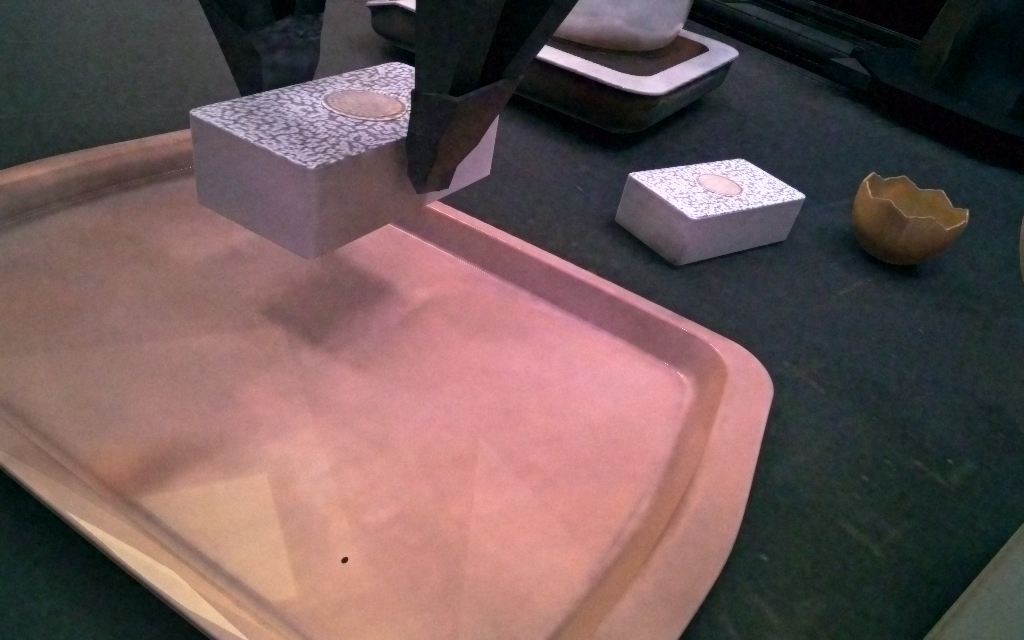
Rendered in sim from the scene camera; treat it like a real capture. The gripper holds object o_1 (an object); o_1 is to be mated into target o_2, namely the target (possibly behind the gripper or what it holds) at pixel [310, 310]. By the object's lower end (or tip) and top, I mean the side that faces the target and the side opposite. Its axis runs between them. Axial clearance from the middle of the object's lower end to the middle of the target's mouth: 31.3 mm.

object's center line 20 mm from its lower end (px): x=362, y=109
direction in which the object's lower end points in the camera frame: [-0.17, 0.81, 0.56]
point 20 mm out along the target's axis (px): x=312, y=245
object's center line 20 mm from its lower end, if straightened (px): x=364, y=109
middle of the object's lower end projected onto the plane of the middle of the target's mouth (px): x=351, y=287
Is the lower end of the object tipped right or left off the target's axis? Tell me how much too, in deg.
right, 1.3°
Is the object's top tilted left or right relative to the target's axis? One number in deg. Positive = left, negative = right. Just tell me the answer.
+1.3
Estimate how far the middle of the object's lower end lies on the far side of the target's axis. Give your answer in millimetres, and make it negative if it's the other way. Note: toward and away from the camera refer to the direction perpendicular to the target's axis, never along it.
+11.9
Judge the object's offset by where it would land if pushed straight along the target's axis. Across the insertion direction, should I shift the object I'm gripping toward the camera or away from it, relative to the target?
I should shift it toward the camera.
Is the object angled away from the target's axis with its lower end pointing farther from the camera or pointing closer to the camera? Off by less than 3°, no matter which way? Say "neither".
neither
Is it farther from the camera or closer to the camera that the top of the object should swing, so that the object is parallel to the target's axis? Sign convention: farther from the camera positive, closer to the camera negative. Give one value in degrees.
-1.0
